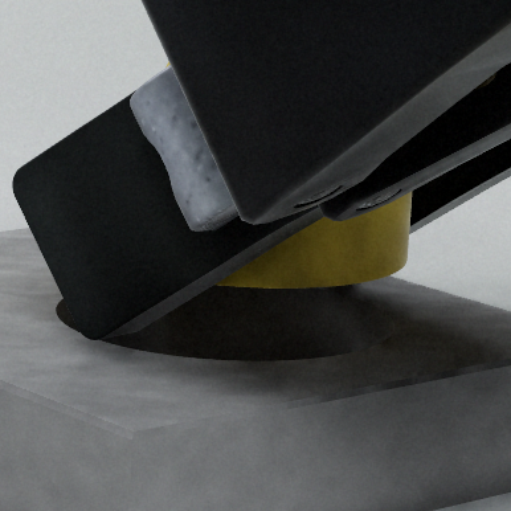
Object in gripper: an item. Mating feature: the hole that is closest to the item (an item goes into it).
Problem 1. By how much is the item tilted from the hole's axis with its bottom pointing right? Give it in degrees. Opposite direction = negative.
0

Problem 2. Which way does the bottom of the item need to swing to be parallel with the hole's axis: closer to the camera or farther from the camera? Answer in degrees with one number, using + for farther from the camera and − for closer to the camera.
1

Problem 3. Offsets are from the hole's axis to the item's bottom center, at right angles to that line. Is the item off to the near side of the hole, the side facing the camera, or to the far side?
near

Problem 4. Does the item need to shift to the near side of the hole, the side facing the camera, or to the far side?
far

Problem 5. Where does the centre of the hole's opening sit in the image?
[225, 316]

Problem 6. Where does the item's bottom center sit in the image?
[243, 251]

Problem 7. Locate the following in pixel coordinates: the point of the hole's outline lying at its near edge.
[222, 360]

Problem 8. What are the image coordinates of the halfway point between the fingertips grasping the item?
[173, 234]

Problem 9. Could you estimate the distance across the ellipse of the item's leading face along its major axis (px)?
327 px

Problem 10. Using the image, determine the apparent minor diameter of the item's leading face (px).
69 px

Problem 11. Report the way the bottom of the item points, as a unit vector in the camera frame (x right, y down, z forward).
[-0.05, 0.98, 0.20]

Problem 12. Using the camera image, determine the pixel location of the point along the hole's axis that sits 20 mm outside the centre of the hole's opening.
[233, 149]

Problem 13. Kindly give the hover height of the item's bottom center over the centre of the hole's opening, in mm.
8.2 mm

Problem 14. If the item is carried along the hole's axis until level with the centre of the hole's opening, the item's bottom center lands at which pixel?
[239, 319]

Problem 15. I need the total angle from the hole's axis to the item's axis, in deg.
1 degree
